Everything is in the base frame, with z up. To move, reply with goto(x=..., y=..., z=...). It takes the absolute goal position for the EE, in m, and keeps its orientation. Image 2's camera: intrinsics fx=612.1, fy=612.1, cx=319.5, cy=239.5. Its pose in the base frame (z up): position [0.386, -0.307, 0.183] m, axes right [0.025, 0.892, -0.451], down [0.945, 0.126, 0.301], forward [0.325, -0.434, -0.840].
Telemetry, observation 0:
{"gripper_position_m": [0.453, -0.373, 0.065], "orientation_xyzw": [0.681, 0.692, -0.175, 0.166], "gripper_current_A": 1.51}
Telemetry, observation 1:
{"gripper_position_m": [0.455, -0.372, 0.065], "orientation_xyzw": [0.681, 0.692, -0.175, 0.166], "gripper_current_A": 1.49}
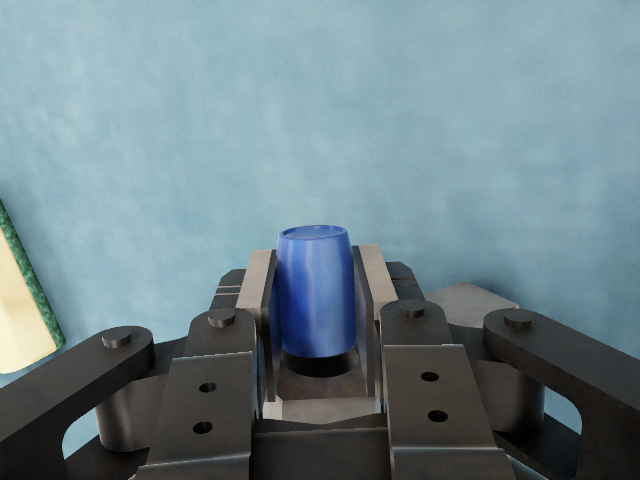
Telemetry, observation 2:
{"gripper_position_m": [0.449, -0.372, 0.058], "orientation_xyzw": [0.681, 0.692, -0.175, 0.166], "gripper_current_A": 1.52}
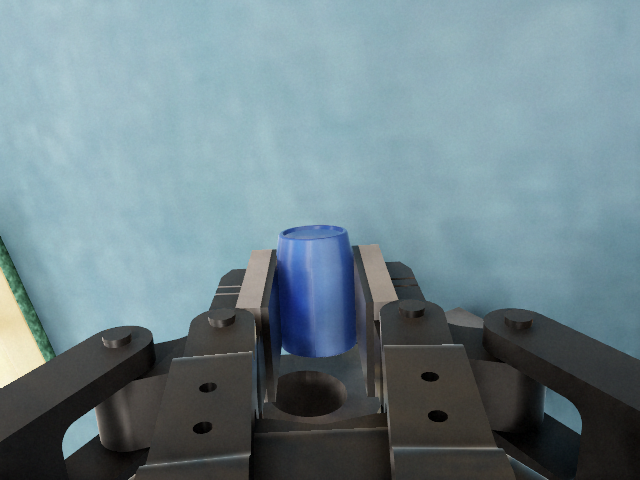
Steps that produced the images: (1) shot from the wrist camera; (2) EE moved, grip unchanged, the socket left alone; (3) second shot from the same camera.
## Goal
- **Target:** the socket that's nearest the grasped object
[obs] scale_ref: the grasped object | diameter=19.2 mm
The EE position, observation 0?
[0.453, -0.373, 0.065]

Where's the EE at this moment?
[0.449, -0.372, 0.058]

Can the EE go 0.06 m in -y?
goto(x=0.449, y=-0.432, z=0.058)

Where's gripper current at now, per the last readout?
1.52 A
